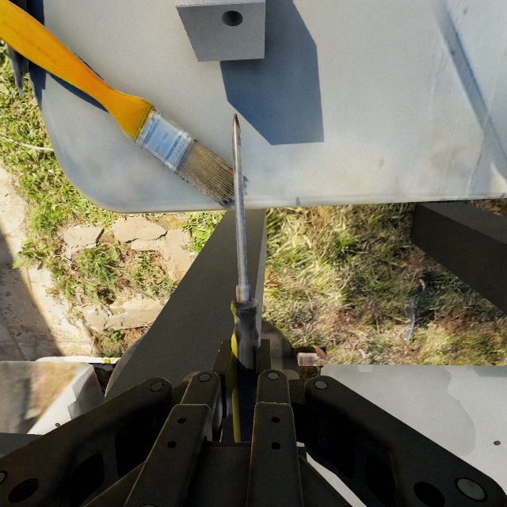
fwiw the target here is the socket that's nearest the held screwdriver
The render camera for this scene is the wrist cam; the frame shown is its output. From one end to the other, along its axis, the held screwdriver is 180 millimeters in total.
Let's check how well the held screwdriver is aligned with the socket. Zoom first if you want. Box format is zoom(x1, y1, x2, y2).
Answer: zoom(120, 0, 350, 230)
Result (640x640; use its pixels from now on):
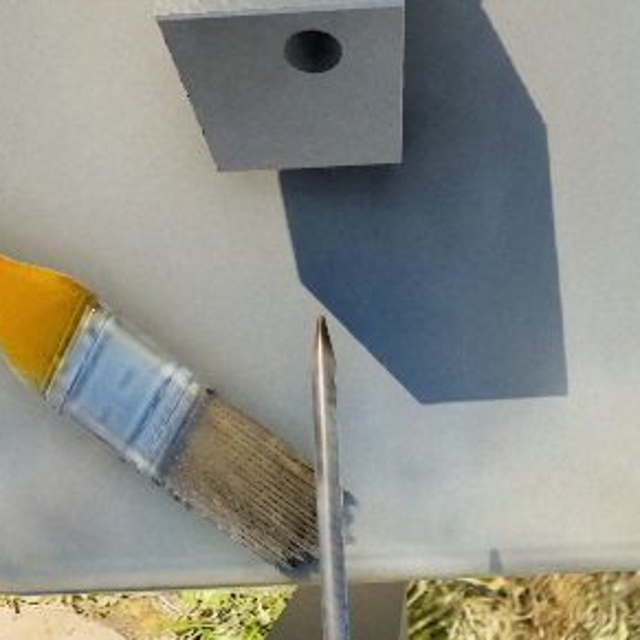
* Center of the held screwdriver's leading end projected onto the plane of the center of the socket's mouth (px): x=311, y=77
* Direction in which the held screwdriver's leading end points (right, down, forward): [-0.03, -0.99, -0.17]
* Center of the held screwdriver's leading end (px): x=321, y=316
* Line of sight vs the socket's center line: 57.1 degrees

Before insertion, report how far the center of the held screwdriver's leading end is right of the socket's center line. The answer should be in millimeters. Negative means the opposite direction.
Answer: -0.4
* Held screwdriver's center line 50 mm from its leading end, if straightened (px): x=333, y=611

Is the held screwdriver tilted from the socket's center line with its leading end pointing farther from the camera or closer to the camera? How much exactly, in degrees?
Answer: Closer, 1.0 degrees

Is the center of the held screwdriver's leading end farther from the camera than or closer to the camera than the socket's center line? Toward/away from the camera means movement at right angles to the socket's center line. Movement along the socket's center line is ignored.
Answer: Farther

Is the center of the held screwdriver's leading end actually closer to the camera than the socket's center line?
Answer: No
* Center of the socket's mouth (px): x=313, y=52
